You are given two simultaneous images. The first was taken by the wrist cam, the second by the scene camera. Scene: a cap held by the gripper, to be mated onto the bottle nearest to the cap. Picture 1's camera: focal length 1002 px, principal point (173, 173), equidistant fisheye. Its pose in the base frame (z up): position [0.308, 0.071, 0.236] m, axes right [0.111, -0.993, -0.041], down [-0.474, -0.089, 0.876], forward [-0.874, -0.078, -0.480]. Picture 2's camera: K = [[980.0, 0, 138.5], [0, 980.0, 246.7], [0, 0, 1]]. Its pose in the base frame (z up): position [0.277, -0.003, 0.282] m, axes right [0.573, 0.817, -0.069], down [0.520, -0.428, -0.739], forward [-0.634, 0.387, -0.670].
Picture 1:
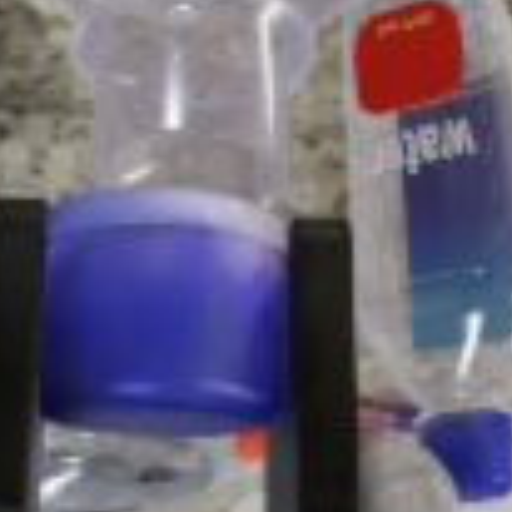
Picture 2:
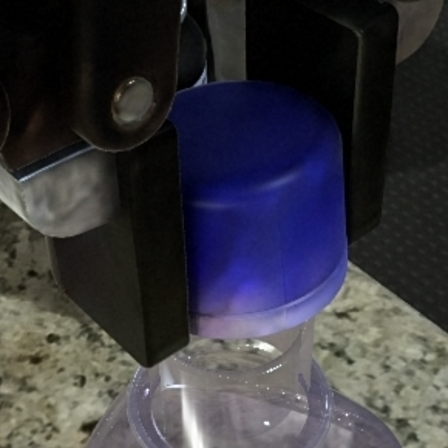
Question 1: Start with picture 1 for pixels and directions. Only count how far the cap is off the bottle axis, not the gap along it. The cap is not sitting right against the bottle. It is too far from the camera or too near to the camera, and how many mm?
Too far from the camera, by 0.6 mm.

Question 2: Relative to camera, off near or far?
Far

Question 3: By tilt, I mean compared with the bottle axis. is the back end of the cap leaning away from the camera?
yes

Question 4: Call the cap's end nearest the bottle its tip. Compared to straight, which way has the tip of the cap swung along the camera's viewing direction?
Toward the camera

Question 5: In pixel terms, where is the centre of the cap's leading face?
(162, 232)

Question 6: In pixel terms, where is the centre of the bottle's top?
(188, 178)

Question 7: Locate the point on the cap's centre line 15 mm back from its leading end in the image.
(157, 353)

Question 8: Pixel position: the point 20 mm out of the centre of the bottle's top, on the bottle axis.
(182, 330)

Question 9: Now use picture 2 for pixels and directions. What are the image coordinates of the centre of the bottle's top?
(228, 314)

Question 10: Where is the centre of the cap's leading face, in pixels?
(239, 267)

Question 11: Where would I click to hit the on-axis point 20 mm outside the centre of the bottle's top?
(226, 211)

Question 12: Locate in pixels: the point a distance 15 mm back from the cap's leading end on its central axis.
(230, 181)

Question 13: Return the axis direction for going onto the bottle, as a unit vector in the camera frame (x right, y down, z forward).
[0.07, 0.74, 0.67]

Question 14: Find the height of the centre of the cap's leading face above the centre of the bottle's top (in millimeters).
7.3

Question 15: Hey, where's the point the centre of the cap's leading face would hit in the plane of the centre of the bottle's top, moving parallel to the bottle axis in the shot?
(239, 302)

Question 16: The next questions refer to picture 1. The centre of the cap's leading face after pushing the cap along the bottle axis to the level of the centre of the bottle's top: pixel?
(164, 180)
